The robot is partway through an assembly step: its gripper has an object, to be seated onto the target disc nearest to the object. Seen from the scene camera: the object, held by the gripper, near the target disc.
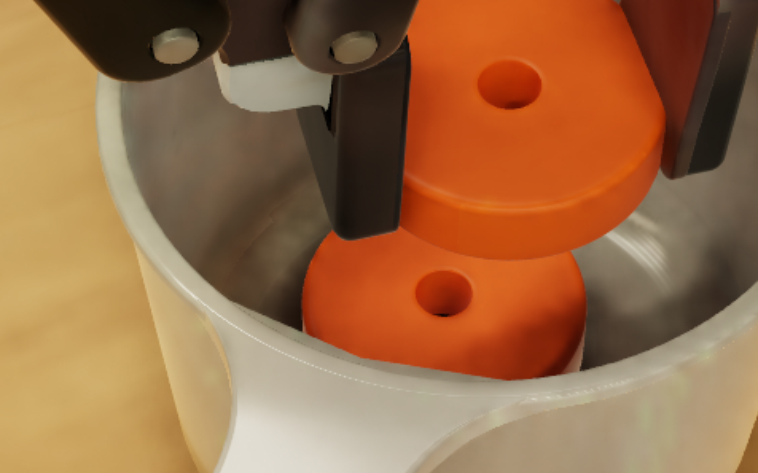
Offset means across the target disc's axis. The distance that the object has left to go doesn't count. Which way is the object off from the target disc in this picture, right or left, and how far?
Right, 7 mm
